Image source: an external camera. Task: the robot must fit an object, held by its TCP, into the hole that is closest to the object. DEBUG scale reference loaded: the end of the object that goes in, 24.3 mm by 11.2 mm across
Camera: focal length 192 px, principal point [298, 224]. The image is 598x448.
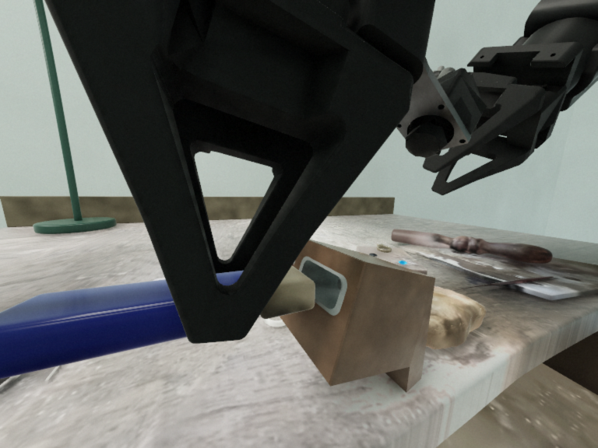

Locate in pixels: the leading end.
[303, 284]
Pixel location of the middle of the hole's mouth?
[317, 282]
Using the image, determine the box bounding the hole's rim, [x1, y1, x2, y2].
[299, 260, 341, 308]
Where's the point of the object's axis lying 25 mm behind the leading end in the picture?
[237, 295]
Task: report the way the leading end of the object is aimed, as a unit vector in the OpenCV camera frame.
[0.92, -0.02, 0.38]
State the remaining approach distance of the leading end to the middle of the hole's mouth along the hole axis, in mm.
5 mm
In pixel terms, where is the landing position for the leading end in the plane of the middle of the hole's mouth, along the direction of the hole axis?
[312, 285]
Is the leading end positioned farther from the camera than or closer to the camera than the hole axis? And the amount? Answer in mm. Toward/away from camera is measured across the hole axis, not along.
3 mm farther
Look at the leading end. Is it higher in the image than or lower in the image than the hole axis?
lower
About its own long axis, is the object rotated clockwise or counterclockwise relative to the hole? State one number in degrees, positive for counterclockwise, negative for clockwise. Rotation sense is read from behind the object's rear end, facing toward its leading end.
3.7
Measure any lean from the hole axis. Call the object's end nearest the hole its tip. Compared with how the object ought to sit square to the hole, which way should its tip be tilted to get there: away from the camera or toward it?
Away from the camera
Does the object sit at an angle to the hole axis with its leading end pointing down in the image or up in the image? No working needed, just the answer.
up
